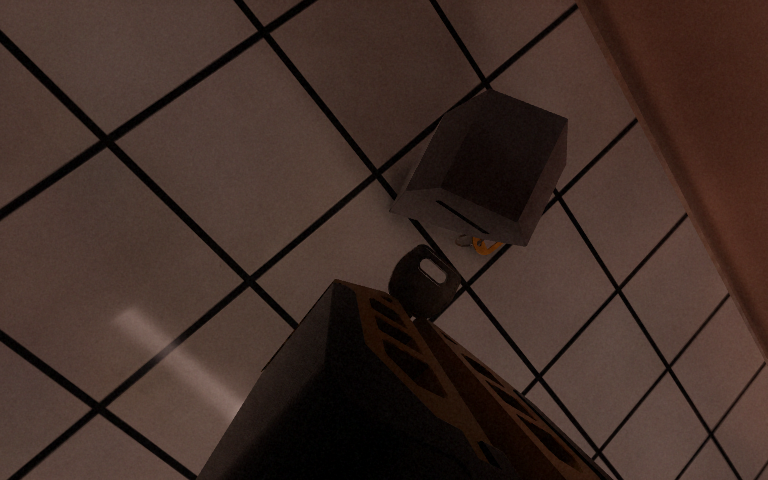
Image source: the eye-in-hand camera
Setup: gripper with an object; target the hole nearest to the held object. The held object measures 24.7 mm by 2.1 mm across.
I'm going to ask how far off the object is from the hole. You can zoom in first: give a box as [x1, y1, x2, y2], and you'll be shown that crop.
[350, 150, 560, 360]
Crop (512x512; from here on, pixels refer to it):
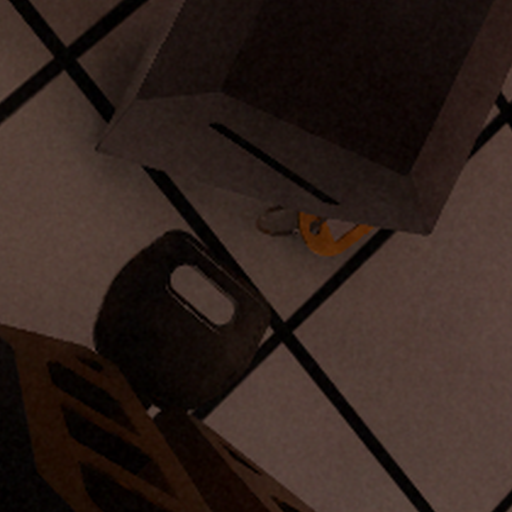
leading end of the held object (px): (226, 265)
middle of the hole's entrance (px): (276, 165)
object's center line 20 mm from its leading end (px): (143, 367)
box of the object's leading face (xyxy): [175, 222, 278, 309]
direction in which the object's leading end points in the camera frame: [0.64, -0.76, 0.06]
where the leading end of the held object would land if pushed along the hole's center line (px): (276, 165)
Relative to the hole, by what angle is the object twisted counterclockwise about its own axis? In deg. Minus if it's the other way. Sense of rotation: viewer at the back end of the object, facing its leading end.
17
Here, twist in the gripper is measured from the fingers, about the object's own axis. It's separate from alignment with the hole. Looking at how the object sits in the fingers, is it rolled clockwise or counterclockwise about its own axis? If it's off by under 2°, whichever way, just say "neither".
counterclockwise
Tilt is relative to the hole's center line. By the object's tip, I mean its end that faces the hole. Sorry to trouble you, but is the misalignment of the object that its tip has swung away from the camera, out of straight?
Yes
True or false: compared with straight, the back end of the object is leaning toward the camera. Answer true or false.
true
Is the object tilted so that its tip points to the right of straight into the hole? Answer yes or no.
yes
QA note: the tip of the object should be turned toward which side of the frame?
Left
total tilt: 13°
